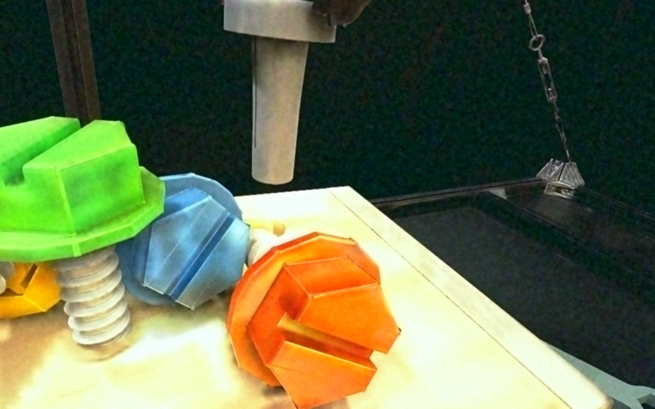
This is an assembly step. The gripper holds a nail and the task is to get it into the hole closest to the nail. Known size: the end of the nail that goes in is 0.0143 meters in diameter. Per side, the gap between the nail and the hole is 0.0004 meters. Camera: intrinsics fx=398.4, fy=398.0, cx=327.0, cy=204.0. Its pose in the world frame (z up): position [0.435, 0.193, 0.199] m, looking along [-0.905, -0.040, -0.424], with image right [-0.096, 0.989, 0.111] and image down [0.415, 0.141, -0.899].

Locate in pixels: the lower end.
(272, 177)
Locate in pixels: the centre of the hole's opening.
(264, 227)
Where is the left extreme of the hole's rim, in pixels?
(242, 227)
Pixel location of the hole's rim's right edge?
(286, 228)
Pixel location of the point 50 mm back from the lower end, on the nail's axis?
(281, 18)
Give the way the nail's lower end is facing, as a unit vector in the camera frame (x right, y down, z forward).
[-0.11, 0.90, 0.42]
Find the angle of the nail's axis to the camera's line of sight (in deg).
68.6°
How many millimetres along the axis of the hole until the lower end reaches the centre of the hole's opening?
19.4 mm
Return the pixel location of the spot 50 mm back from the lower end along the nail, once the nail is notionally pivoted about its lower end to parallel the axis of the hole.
(281, 18)
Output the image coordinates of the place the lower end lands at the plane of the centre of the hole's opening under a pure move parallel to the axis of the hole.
(269, 226)
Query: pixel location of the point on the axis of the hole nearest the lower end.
(267, 178)
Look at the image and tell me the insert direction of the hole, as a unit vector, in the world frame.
[0.00, 0.00, -1.00]
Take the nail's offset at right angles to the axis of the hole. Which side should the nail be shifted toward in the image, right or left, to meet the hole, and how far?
Left, 1.8 mm
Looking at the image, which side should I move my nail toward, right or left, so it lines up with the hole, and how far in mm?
Left, 1.8 mm
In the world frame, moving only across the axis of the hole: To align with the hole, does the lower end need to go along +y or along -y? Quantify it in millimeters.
-y, 1.4 mm
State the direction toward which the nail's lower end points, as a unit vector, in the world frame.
[0.01, 0.00, -1.00]
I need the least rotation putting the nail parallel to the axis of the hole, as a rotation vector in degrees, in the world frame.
[0, 0, 0]
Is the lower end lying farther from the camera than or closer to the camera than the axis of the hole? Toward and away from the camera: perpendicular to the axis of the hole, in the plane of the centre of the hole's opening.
farther
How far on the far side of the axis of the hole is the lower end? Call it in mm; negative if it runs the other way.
+1.5
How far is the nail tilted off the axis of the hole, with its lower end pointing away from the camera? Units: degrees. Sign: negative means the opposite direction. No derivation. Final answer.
-0.5
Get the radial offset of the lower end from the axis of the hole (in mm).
2.3 mm
